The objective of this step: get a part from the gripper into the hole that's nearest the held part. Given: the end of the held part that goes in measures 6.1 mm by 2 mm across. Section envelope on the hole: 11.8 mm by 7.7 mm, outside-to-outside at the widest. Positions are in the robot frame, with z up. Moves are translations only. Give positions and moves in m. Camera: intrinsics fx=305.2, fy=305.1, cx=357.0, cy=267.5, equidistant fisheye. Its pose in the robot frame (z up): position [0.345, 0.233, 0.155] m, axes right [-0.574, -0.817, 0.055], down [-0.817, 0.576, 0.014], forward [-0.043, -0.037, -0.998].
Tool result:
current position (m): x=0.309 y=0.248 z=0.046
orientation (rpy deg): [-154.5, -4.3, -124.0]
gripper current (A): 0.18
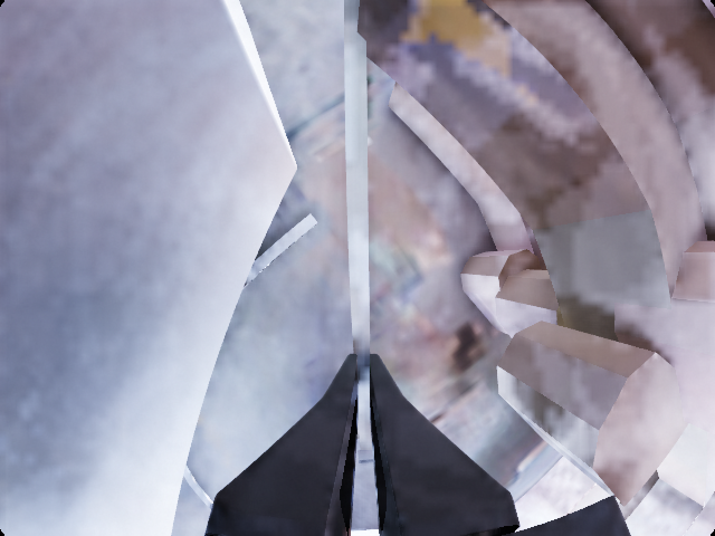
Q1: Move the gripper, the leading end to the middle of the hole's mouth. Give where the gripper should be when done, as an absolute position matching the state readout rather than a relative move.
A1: x=0.306 y=0.248 z=0.050

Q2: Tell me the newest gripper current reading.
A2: 0.18 A

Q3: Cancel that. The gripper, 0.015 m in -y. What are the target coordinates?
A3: x=0.309 y=0.233 z=0.046
